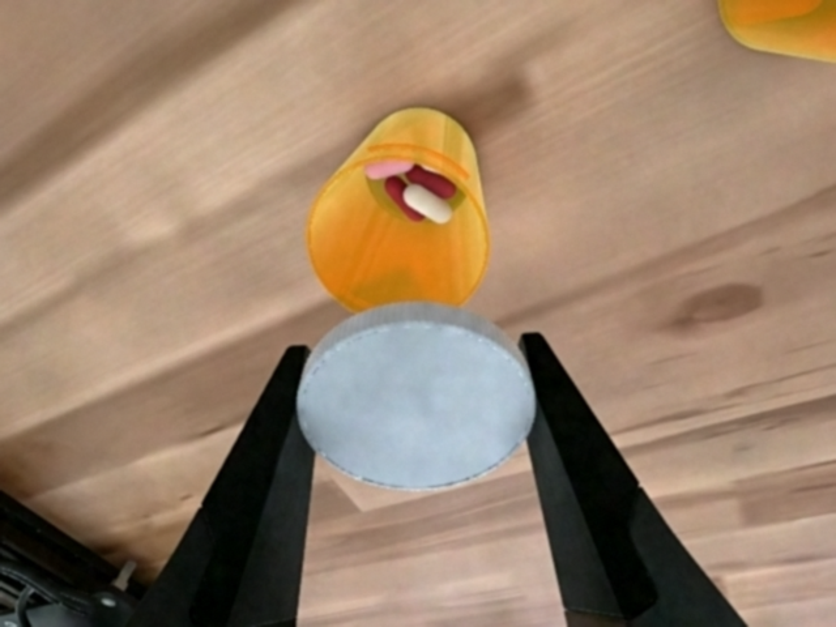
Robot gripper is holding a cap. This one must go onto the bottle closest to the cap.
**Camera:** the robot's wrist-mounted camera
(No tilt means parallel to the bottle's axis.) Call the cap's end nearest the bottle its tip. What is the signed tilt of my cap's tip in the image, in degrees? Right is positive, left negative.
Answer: -5.3°
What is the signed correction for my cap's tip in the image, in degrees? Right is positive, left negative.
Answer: 5.3°
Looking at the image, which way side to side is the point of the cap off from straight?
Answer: Left
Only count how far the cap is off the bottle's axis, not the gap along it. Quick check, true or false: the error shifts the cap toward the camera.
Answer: False
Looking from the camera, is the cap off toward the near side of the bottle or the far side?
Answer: Far side
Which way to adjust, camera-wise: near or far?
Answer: Near.
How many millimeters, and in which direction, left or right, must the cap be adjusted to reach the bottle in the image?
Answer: 9.7 mm, left
